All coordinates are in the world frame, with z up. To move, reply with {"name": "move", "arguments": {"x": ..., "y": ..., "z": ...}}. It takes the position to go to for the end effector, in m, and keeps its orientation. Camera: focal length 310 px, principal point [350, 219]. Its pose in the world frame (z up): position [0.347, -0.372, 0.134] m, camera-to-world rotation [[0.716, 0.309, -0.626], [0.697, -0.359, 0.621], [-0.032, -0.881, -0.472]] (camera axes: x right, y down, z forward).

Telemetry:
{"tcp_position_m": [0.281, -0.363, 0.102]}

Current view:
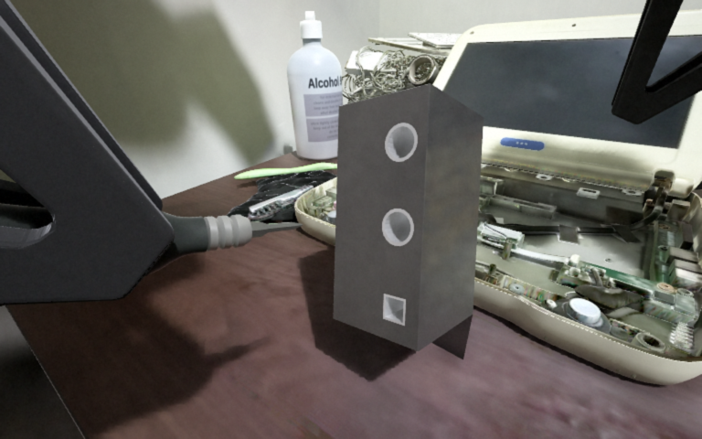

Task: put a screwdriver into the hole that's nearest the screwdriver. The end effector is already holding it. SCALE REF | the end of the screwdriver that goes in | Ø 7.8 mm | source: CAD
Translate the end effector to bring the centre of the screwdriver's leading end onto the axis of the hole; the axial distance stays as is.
{"name": "move", "arguments": {"x": 0.289, "y": -0.363, "z": 0.102}}
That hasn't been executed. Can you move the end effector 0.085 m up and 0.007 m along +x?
{"name": "move", "arguments": {"x": 0.288, "y": -0.363, "z": 0.187}}
